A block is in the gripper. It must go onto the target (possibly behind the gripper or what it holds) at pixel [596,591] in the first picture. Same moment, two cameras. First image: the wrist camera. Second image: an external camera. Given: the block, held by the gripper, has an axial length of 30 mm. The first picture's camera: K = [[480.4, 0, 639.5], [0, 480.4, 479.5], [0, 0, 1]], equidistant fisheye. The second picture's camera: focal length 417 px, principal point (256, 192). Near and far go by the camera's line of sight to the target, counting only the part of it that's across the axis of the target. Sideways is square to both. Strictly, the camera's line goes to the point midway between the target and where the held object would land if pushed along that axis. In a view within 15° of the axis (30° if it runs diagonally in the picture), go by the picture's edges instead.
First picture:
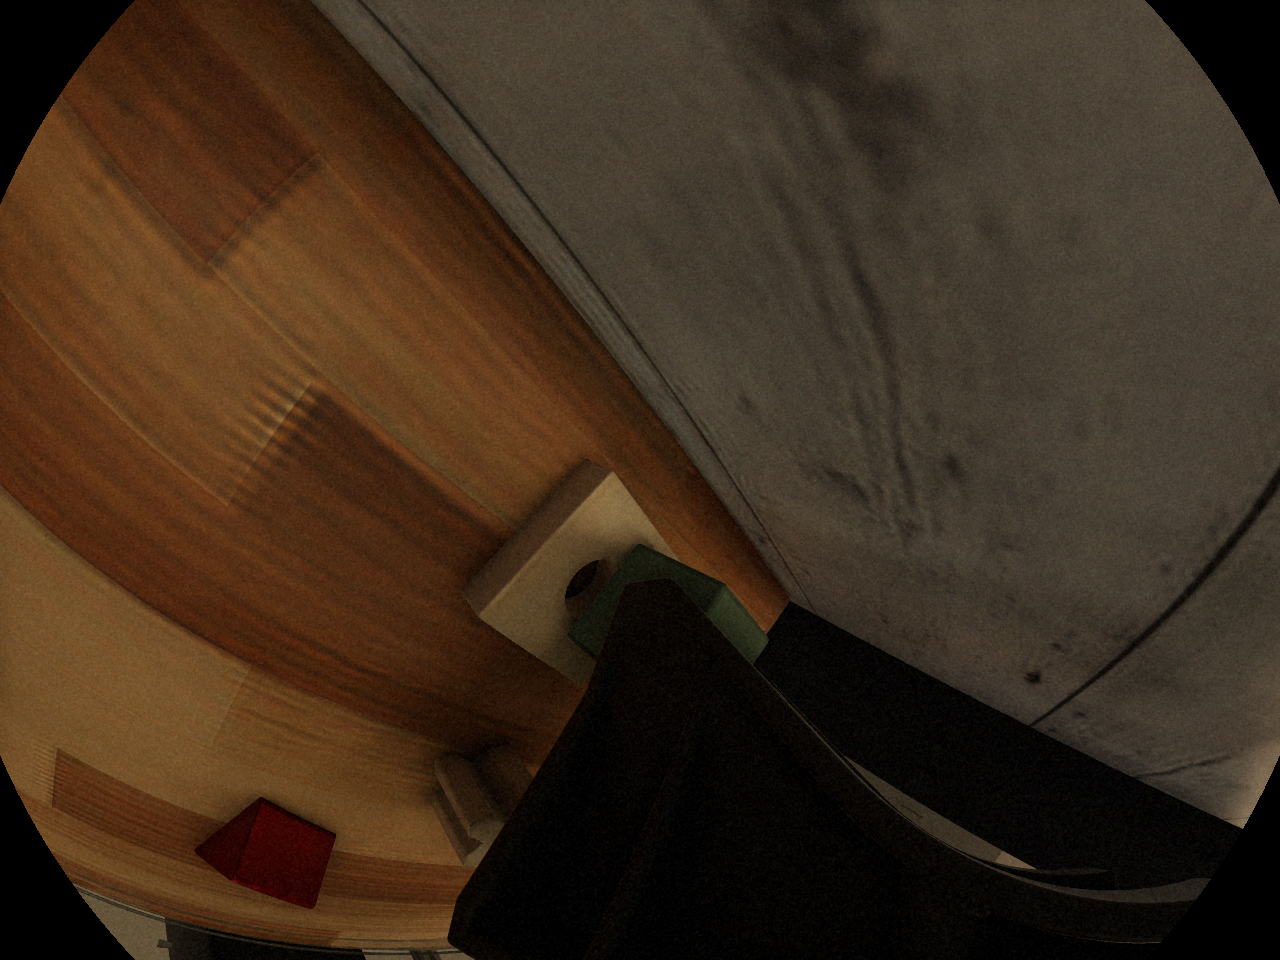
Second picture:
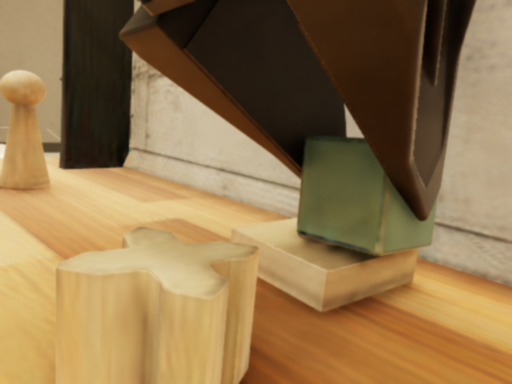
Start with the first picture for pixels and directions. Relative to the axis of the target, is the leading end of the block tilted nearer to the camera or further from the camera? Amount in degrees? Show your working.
Leading end at (632, 614)
10 mm back along its center line: (657, 631)
If it were straight, that would be at (657, 634)
The difference has a component of 1.7 px nearer to the camera
At about 2.38 px/mm, that's 1.7 / 2.38 = 0.7 mm
Its rear end leans asin(0.7 / 10) = 4° that way, so its leading end points further from the camera
So: 4° further

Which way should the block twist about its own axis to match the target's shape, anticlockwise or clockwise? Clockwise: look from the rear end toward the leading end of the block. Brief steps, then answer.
Across its leading end, its midline runs from (598, 658) to (666, 570)
Matched to the target, that would run from (597, 658) to (666, 571)
So it's rolled about 2° anticlockwise
So: clockwise

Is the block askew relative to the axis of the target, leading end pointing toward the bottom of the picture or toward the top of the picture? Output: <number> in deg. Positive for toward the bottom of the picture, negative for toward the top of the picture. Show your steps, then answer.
Leading end at (632, 614)
10 mm back along its center line: (657, 631)
If it were straight, that would be at (657, 634)
The difference has a component of 2.4 px toward the top of the picture
At about 4.06 px/mm, that's 2.4 / 4.06 = 0.6 mm
Its rear end leans asin(0.6 / 10) = 3° that way, so its leading end points toward the bottom of the picture
So: 3

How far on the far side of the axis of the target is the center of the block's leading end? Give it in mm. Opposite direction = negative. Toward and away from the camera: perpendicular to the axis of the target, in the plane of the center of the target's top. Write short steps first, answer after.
The first picture: leading end at (632, 614), target at (596, 591)
The second picture: leading end at (363, 240), target at (324, 236)
Let g be the gap along the axis, d the offset away from the first picture's camera, and s the offset downward in the first picture
s ≈ -1.2 mm
In the first picture it looks 11.2 mm out along the axis: 0.71 g + 0.7 d + 0.01 s = 11.2
In the second picture it looks 0.4 mm out along the axis: 0.96 g - 0.17 d - 0.22 s = 0.4
Solving: g = 2.5 mm, d = 13.5 mm
So: 13.5

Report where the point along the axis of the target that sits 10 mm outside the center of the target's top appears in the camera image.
(620, 610)

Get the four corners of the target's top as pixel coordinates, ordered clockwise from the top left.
(613, 470), (686, 567), (583, 686), (477, 617)

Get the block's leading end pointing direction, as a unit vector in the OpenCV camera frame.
[-0.61, -0.20, 0.76]

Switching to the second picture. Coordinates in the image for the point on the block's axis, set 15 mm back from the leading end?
(368, 190)

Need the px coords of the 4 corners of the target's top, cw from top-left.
(230, 226), (320, 214), (420, 246), (329, 271)

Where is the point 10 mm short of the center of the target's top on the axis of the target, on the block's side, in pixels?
(327, 206)

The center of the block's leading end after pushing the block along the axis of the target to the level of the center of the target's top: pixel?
(361, 248)

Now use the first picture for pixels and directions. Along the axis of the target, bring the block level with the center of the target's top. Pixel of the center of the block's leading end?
(627, 610)

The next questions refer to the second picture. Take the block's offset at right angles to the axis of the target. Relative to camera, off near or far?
Near

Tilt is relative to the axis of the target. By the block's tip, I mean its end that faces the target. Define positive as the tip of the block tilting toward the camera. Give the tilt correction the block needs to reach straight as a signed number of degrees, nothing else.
-5

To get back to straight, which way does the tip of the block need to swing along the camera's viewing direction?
Away from the camera
